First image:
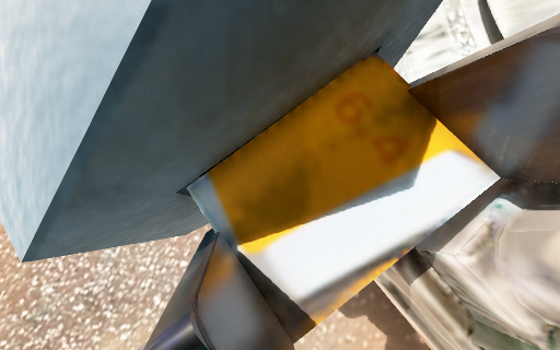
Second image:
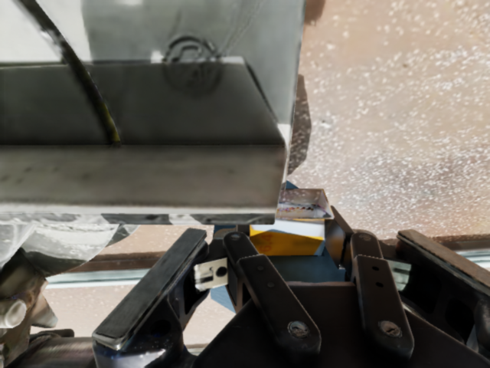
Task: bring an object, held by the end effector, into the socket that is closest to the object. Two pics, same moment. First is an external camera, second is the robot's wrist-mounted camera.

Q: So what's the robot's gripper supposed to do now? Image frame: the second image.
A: Swing the object's back end 3° away from the camera, pivoting on its leading end. Roll it 2° clockwise, as seen from its back end. Shift the object 3 mm away from the camera. Then slide it straight in.
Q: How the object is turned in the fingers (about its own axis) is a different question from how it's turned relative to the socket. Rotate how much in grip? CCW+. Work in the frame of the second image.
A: -2°
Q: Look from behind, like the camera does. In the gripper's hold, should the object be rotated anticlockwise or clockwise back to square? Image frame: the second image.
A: It should be rotated clockwise by 2 degrees.
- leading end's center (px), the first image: [286, 139]
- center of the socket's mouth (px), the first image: [284, 139]
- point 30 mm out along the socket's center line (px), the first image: [355, 228]
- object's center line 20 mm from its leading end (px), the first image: [336, 199]
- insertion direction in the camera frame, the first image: [-0.60, -0.78, 0.16]
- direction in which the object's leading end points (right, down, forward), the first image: [-0.59, -0.77, 0.22]
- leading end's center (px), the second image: [280, 239]
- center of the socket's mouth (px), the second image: [280, 237]
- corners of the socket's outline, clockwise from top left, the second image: [241, 220], [314, 222], [324, 256], [240, 254]
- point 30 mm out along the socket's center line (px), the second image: [285, 204]
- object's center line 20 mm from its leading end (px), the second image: [284, 219]
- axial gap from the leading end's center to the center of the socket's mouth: 1 mm
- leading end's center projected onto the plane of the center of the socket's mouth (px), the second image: [280, 240]
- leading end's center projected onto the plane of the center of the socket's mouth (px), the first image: [284, 136]
